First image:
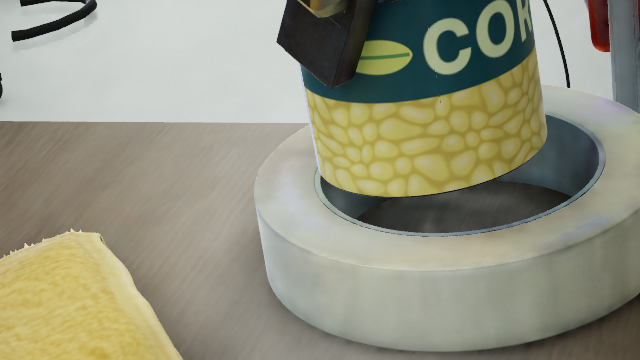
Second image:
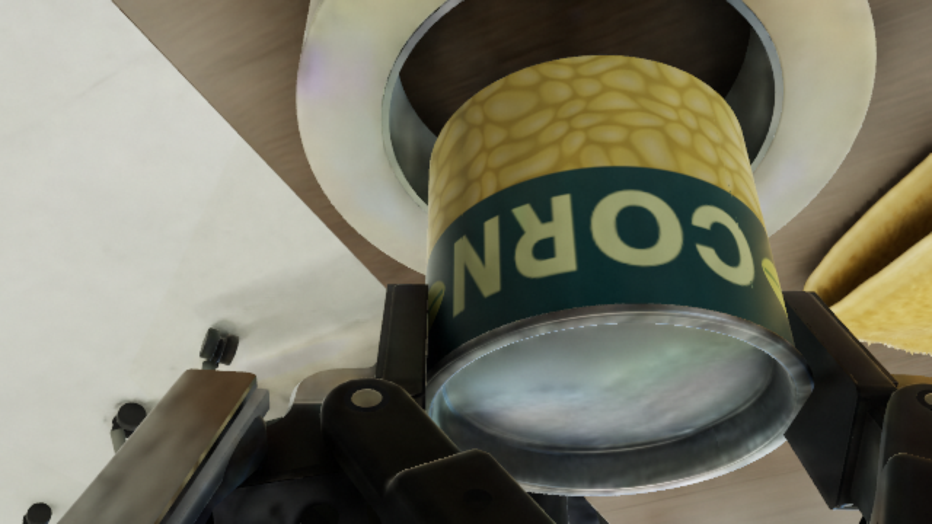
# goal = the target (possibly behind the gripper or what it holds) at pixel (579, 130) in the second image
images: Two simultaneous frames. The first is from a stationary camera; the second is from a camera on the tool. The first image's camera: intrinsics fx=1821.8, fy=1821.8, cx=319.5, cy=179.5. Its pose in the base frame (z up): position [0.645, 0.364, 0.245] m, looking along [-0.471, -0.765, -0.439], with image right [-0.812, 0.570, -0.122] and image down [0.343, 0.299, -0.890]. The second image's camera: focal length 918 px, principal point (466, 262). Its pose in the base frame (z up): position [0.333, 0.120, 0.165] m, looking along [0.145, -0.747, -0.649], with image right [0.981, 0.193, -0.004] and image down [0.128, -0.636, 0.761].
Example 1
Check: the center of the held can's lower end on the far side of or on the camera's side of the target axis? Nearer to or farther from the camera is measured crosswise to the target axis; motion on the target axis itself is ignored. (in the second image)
Far side
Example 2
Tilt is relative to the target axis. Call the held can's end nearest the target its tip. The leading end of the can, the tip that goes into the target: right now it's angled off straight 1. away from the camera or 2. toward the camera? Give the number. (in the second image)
2
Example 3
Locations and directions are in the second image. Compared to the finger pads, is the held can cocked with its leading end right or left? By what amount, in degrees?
Right, 0.4°
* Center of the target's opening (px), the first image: (458, 165)
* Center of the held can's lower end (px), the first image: (432, 148)
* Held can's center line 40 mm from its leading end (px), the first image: (409, 11)
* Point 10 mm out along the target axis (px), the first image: (455, 132)
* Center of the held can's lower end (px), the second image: (584, 172)
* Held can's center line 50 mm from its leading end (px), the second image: (606, 389)
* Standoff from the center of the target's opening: 4.1 mm
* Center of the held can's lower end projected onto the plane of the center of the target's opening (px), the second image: (582, 159)
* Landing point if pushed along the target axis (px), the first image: (433, 161)
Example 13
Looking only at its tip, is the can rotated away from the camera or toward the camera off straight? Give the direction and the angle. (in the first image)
Toward the camera, 2.6°
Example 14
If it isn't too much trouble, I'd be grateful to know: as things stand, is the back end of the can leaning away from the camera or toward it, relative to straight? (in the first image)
Away
